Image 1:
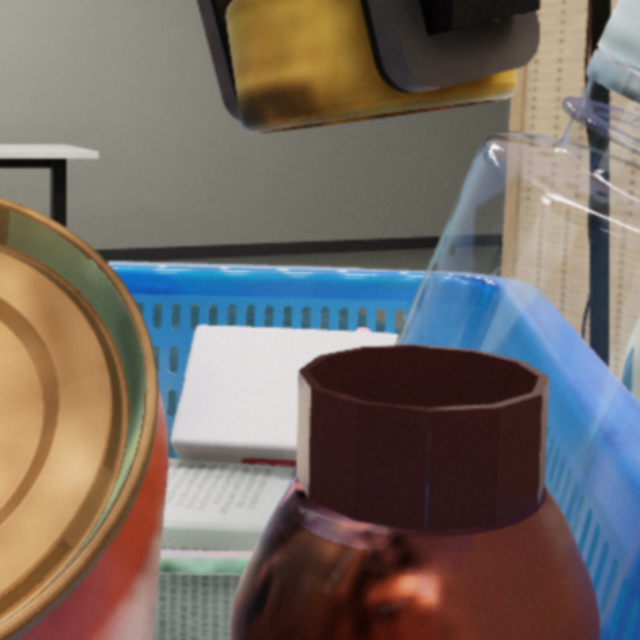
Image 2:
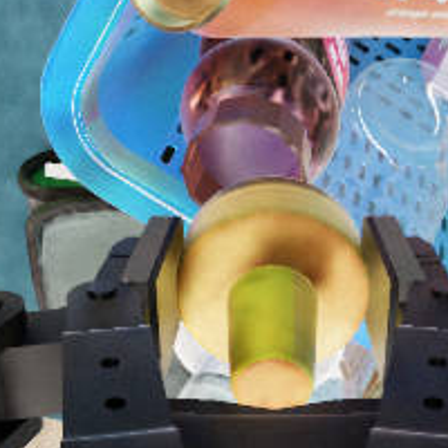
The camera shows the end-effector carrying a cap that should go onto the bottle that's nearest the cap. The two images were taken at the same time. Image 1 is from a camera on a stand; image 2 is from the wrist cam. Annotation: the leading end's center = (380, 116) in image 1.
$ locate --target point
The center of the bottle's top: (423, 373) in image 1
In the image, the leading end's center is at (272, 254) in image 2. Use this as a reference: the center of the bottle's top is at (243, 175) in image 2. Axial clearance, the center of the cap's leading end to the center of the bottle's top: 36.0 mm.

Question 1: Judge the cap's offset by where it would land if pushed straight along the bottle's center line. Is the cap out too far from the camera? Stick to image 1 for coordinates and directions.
Yes
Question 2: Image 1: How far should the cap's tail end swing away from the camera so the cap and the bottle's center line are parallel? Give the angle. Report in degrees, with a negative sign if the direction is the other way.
-1
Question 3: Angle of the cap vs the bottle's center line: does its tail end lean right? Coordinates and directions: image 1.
No
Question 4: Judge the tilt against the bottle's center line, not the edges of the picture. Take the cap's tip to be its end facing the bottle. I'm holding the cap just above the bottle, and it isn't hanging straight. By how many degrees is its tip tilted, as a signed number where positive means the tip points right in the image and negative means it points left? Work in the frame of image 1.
9°
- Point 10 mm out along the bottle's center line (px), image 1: (426, 303)
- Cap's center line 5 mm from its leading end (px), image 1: (376, 82)
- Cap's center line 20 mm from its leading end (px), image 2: (272, 302)
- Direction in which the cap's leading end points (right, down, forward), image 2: [0.02, -0.34, 0.94]
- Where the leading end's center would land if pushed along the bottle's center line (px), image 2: (286, 175)
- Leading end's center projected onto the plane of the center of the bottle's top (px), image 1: (374, 355)
